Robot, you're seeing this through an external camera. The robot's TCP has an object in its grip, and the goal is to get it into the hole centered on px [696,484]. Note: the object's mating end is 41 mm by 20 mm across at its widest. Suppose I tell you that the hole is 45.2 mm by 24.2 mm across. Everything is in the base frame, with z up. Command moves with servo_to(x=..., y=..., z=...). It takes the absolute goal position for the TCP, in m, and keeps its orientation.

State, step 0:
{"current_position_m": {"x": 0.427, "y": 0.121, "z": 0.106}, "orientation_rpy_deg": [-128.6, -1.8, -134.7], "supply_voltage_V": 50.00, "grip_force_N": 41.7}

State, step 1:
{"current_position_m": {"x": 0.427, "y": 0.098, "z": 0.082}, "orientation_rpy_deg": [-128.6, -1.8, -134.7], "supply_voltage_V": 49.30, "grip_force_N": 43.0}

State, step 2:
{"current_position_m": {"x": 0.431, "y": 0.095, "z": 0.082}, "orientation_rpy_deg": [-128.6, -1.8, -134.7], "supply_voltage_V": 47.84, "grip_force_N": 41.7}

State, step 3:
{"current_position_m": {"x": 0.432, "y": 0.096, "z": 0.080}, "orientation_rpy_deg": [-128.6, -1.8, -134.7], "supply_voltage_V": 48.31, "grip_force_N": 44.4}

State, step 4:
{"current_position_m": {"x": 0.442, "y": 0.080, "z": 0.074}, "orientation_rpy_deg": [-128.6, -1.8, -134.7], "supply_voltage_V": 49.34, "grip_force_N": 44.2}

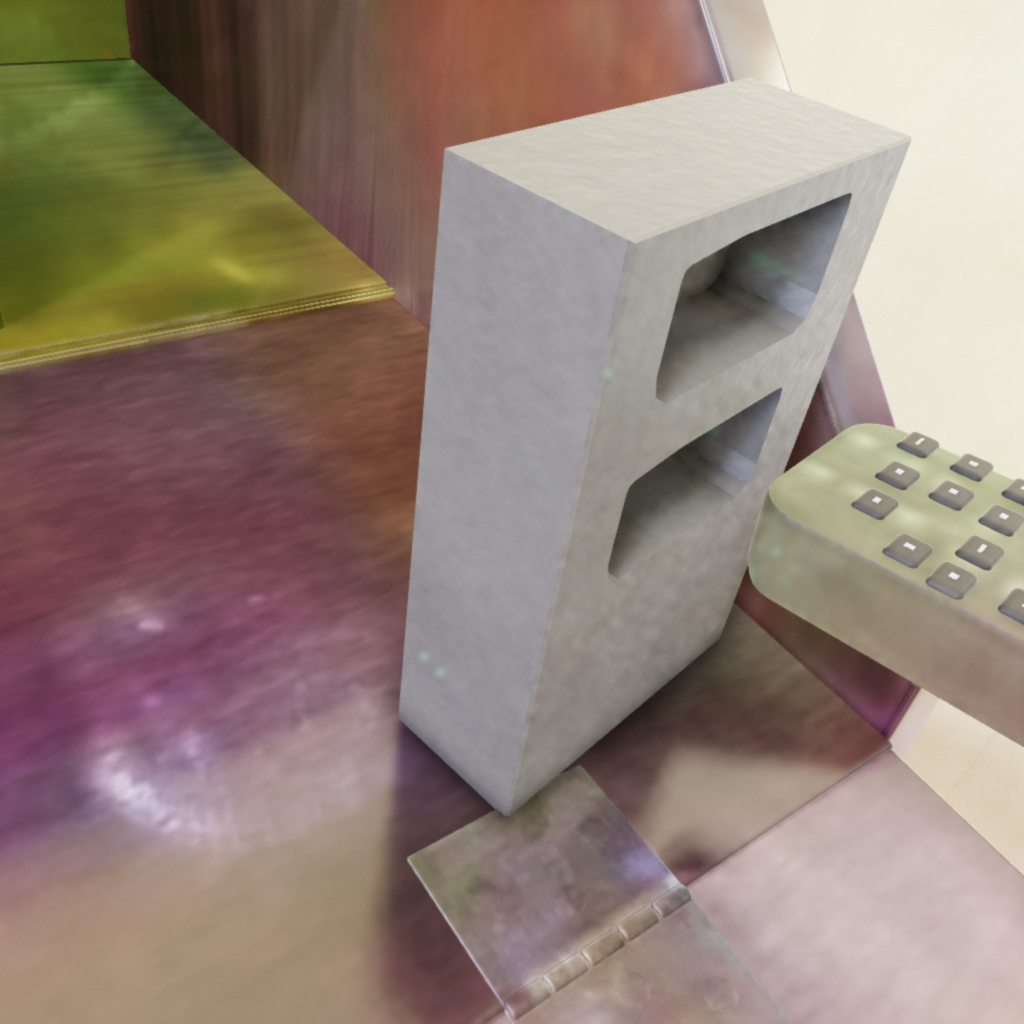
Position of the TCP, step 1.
{"x": 0.427, "y": 0.098, "z": 0.082}
